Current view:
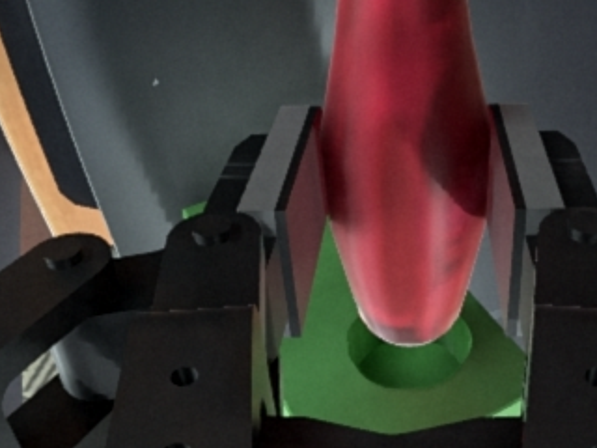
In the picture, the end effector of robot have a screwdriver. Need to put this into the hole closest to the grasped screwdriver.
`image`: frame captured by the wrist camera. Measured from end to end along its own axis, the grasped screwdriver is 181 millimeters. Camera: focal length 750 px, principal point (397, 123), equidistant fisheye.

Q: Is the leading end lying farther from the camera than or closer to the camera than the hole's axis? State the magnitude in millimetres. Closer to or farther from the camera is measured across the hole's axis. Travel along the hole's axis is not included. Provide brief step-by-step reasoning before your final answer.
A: Leading end at (410, 319), hole at (408, 339)
Gap along the axis ≈ 10.9 mm
Pushed straight in, it lands at (410, 351)
Its miss has a component of 11.2 px closer to the camera
Scale that way ≈ 3.42 px/mm
Offset = 11.2 / 3.42 = 3.3 mm
So: Closer, 3.3 mm
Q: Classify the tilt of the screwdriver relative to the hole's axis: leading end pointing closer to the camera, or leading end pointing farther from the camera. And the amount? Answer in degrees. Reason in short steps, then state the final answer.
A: If it were straight, the screwdriver would be seen about 41° from end-on
It's seen about 40° from end-on
Its rear end leans 41 - 40 = 1° closer to the camera, so its leading end points farther from the camera
So: Farther, 1°
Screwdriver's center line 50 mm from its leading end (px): (405, 126)
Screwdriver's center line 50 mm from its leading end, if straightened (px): (405, 122)
